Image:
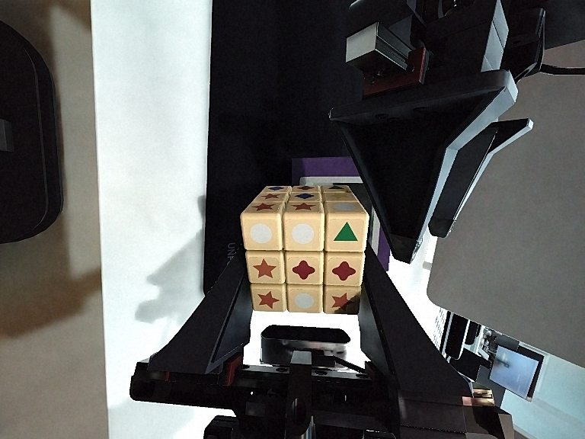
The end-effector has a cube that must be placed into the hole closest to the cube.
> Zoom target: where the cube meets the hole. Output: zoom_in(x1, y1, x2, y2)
zoom_in(220, 130, 440, 350)
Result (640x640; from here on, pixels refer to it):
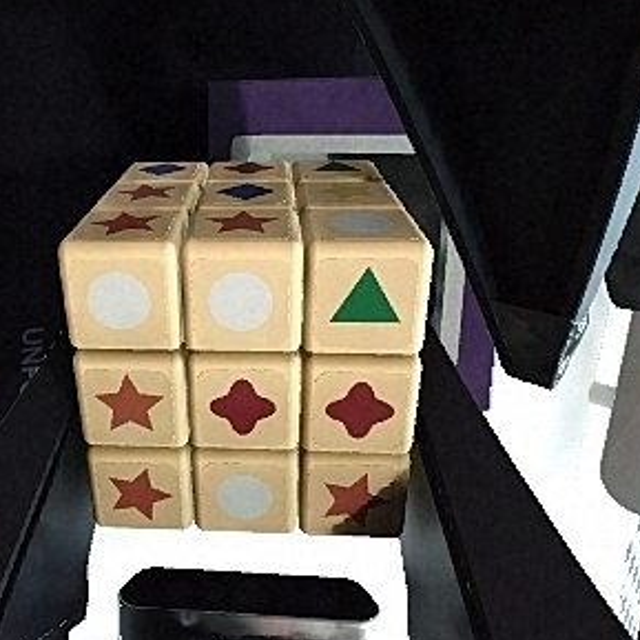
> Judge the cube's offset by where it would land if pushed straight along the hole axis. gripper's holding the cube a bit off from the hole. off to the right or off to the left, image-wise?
to the left
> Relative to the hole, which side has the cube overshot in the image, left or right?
Left
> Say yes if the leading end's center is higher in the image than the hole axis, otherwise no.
Yes
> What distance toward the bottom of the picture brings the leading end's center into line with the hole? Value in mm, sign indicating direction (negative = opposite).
2
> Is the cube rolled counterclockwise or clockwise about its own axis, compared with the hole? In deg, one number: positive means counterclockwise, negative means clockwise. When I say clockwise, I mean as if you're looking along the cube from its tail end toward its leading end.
-1
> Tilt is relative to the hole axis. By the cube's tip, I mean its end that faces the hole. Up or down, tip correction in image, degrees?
Down 9°
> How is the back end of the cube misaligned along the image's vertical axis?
Tilted down
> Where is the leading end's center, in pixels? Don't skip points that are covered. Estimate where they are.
(250, 270)
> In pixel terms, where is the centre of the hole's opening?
(342, 252)
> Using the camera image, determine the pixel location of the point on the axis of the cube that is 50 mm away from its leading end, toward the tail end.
(243, 381)
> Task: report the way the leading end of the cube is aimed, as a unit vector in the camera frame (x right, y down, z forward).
[0.09, -0.38, 0.92]
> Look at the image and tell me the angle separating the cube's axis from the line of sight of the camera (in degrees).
23°
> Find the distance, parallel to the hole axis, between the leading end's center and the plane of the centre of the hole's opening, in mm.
Hard to tell from nearly end-on: probably 28 to 48 mm. A look from the side would settle it.
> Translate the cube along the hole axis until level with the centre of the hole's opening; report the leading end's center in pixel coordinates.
(279, 241)
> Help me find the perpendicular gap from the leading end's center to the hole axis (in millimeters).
19 mm
